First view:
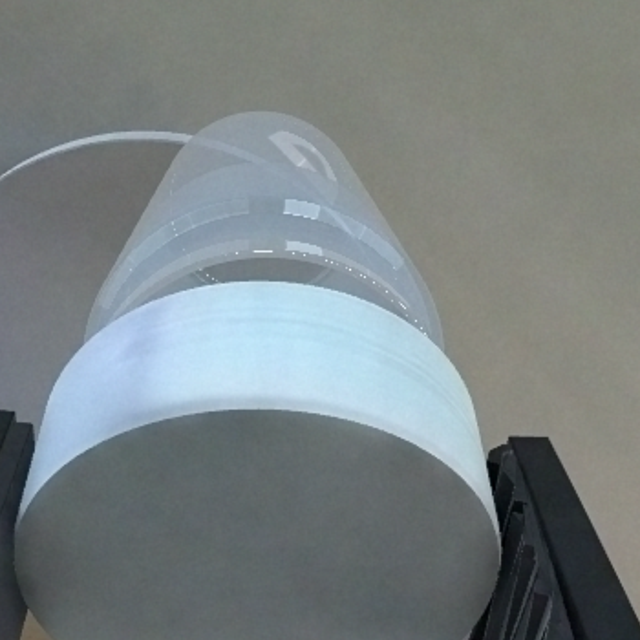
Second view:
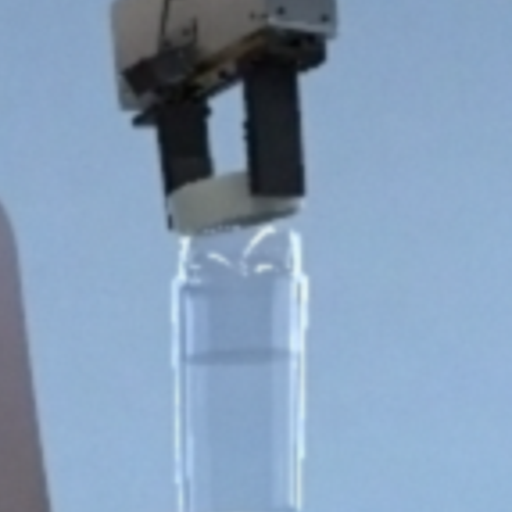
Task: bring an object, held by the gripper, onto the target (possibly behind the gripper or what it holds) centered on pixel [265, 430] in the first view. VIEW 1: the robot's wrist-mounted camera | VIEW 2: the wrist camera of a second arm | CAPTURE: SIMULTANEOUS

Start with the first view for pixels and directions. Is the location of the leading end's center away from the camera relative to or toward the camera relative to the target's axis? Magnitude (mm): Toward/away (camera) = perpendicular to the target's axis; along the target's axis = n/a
toward, 0.5 mm
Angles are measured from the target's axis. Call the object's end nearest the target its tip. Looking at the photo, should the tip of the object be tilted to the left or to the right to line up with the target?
To the left.
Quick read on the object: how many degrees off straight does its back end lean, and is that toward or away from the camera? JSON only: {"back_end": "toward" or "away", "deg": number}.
{"back_end": "away", "deg": 15}
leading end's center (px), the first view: (259, 460)
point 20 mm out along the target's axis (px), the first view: (268, 490)
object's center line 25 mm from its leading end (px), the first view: (258, 583)
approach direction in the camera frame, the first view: [0.02, -0.27, 0.96]
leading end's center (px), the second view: (240, 223)
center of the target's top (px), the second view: (240, 240)
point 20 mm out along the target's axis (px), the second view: (241, 209)
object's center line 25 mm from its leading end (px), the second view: (230, 184)
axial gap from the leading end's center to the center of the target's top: 11.5 mm
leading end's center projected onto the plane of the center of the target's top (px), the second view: (240, 241)
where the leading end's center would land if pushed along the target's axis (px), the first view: (258, 428)
